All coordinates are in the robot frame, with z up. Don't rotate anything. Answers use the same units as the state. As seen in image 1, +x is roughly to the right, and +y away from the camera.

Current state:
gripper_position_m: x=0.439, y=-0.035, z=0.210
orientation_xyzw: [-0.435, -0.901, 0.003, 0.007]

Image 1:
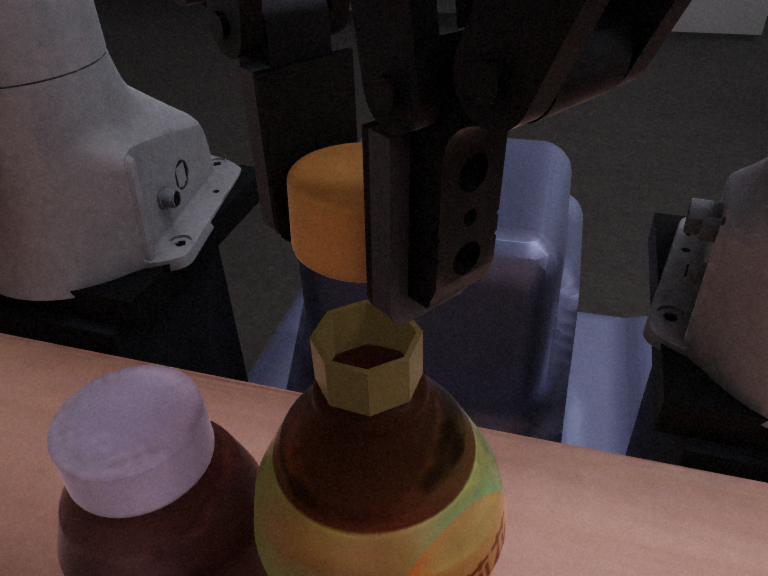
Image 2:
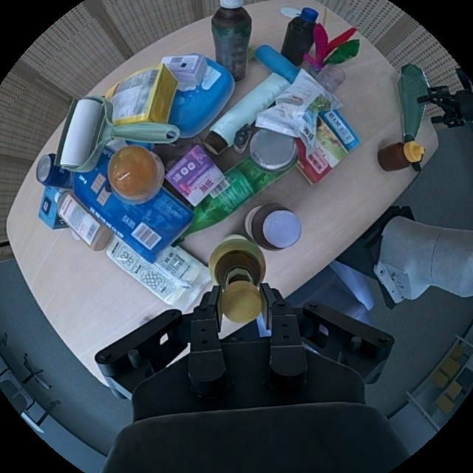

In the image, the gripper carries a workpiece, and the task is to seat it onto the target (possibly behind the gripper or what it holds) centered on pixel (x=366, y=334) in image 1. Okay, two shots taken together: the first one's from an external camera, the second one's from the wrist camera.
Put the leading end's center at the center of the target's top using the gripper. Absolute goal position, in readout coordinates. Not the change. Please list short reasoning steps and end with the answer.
Now at x=0.439, y=-0.035, z=0.210
Move by x=-0.001, y=-0.002, z=-0.023
x: 0.439 - 0.001 = 0.438
y: -0.035 - 0.002 = -0.037
z: 0.210 - 0.023 = 0.187
Answer: x=0.438, y=-0.037, z=0.187
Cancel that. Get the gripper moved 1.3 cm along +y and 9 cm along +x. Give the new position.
x=0.529, y=-0.022, z=0.210
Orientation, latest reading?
[-0.435, -0.901, 0.003, 0.007]
